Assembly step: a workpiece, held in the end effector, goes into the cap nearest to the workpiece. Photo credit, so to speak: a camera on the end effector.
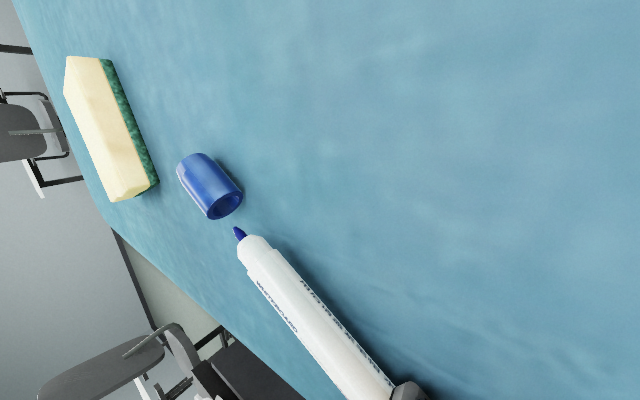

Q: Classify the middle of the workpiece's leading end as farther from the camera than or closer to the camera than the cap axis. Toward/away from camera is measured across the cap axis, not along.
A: Closer
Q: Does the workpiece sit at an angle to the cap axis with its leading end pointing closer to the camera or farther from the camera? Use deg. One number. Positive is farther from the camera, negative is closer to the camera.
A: 0
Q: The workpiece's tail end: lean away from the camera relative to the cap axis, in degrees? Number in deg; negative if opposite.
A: 0
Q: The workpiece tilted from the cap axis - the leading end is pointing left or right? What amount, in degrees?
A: 1° left
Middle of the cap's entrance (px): x=226, y=206
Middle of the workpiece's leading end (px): x=234, y=227
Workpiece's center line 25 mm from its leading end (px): x=269, y=270
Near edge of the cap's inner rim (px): x=221, y=200
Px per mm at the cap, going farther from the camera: 1.0
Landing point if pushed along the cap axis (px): x=219, y=208
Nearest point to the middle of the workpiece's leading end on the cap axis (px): x=241, y=224
